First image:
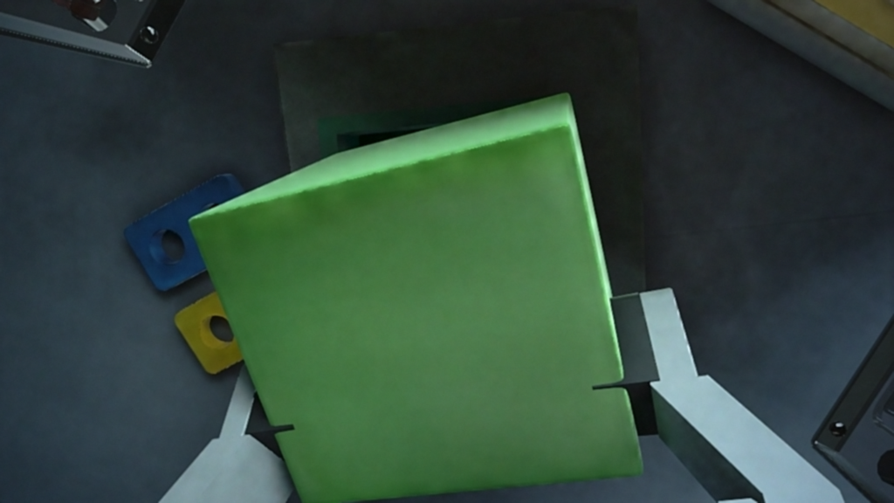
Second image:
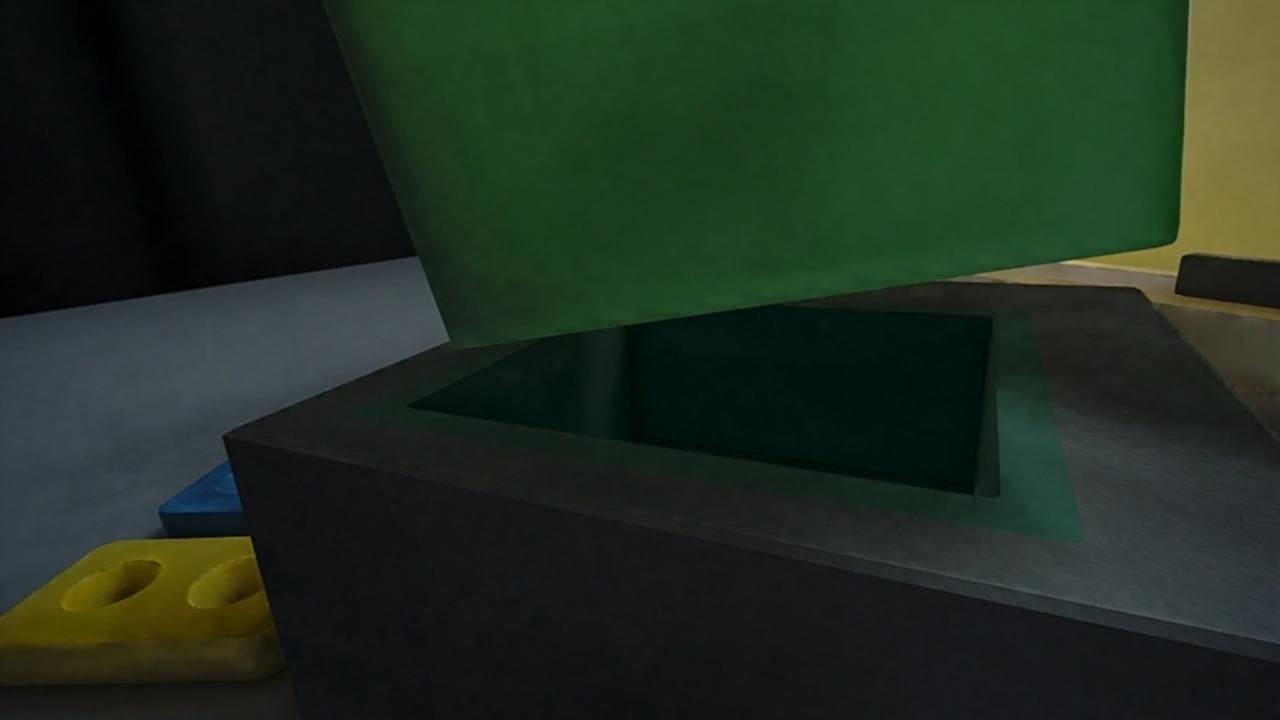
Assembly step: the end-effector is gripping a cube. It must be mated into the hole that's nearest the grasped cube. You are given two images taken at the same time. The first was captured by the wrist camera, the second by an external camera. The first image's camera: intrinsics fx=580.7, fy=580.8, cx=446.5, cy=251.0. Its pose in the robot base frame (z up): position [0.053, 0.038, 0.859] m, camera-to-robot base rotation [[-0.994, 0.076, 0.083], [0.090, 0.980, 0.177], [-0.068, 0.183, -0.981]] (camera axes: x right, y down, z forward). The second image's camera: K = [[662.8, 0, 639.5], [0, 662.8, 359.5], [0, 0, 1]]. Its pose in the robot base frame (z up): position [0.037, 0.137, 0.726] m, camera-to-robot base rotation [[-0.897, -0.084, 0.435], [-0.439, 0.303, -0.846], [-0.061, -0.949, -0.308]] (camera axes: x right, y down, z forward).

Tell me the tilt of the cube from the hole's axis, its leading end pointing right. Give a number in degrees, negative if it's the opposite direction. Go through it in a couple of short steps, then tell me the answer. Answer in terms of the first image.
Leading end at (473, 231)
50 mm back along its center line: (429, 316)
If it were straight, that would be at (466, 277)
The difference has a component of 37.9 px left
At about 5.96 px/mm, that's 37.9 / 5.96 = 6.4 mm
Its back end leans asin(6.4 / 50) = 7° that way, so its leading end points right
=> 7
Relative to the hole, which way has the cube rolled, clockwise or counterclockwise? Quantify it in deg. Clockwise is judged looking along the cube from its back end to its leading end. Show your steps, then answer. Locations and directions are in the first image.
Across its leading end, its midline runs from (366, 254) to (593, 206)
Matched to the hole, that would run from (362, 237) to (595, 225)
So it's rolled about 9° counterclockwise
=> Counterclockwise, 9°
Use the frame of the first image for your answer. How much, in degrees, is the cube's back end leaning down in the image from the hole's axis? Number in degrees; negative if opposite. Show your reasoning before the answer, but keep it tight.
Leading end at (473, 231)
50 mm back along its center line: (429, 316)
If it were straight, that would be at (466, 277)
The difference has a component of 41.5 px down in the image
At about 5.79 px/mm, that's 41.5 / 5.79 = 7.2 mm
Its back end leans asin(7.2 / 50) = 8° that way, so its leading end points up in the image
=> 8
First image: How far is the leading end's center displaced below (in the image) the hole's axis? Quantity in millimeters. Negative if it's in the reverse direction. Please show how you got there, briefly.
Leading end at (473, 231), hole at (454, 224)
Gap along the axis ≈ 16.1 mm
Pushed straight in, it lands at (475, 223)
Its miss has a component of 1.7 px up in the image
Scale that way ≈ 3.58 px/mm
Offset = 1.7 / 3.58 = 0.5 mm
=> -0.5
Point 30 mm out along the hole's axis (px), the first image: (446, 242)
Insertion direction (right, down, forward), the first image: [0.07, -0.18, 0.98]
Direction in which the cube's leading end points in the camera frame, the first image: [0.19, -0.32, 0.93]
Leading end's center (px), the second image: (778, 230)
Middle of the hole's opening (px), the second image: (733, 356)
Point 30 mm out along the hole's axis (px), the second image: (729, 108)
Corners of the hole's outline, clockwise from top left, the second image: (402, 407), (625, 298), (992, 315), (1001, 499)
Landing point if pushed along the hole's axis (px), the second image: (778, 359)
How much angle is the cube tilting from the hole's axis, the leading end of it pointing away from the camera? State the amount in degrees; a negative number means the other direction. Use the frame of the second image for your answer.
5
